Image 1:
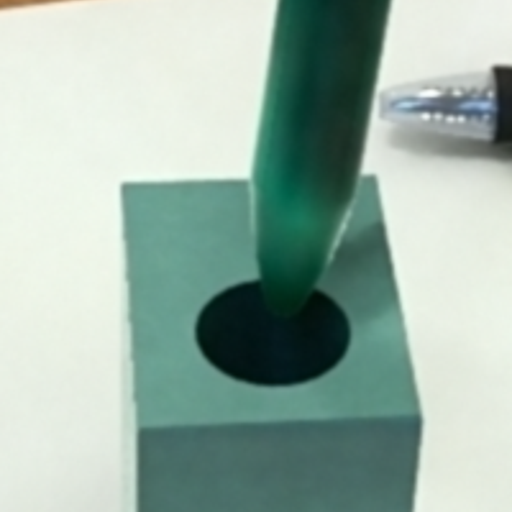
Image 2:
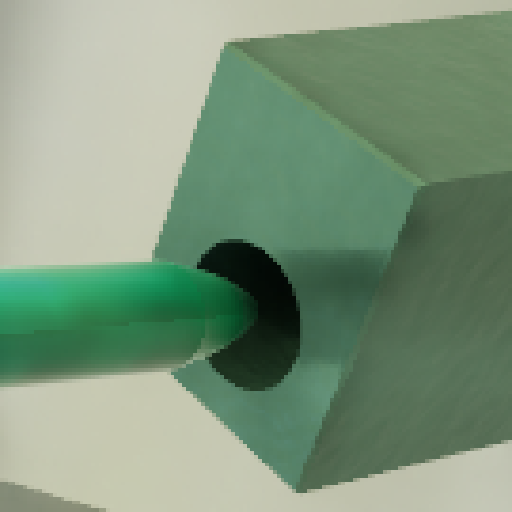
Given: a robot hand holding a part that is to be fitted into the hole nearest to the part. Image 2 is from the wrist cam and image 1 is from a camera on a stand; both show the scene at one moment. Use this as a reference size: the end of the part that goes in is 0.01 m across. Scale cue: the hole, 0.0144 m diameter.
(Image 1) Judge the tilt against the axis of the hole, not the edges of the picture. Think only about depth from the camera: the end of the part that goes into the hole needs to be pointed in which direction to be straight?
Away from the camera

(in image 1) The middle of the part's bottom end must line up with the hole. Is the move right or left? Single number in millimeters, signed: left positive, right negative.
0.8

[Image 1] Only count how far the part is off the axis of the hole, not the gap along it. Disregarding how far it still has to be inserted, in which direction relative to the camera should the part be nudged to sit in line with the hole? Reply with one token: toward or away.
toward

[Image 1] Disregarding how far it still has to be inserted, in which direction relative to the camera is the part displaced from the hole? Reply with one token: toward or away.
away

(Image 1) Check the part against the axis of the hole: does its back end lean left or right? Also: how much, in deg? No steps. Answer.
right, 6°

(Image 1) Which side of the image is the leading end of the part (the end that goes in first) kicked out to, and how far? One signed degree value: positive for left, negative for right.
6°
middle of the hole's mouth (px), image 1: [273, 331]
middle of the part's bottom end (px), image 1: [282, 309]
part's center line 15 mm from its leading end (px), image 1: [306, 167]
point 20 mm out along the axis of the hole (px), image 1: [281, 164]
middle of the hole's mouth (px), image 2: [243, 315]
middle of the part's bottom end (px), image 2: [245, 309]
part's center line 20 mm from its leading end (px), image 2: [113, 319]
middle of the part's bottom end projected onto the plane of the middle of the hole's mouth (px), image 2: [255, 307]
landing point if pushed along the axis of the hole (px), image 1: [282, 319]
